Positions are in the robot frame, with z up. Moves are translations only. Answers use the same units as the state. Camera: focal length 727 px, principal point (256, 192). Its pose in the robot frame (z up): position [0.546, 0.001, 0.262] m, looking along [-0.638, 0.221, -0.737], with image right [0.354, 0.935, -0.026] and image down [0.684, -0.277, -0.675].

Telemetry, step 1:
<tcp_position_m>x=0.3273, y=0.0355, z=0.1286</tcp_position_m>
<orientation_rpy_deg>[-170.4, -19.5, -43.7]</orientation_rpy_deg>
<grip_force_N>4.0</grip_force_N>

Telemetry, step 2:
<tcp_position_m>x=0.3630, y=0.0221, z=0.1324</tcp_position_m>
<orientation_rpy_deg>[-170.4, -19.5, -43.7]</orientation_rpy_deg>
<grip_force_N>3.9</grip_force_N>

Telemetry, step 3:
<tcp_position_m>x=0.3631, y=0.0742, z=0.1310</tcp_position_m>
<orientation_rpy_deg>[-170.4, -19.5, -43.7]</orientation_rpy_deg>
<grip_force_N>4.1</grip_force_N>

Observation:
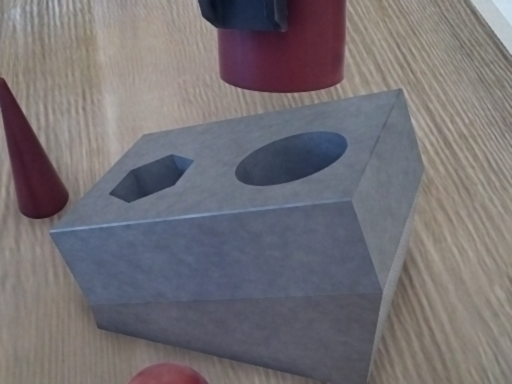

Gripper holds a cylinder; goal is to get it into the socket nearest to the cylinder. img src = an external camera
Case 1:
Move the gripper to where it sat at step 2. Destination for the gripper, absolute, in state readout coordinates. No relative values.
x=0.3630, y=0.0221, z=0.1324

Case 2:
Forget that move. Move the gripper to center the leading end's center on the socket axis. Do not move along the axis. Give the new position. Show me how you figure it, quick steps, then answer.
Now at x=0.3631, y=0.0742, z=0.1310
Move by x=-0.0060, y=-0.0050, z=-0.0038
x: 0.3631 - 0.0060 = 0.3571
y: 0.0742 - 0.0050 = 0.0692
z: 0.1310 - 0.0038 = 0.1272
So: x=0.3571, y=0.0692, z=0.1272
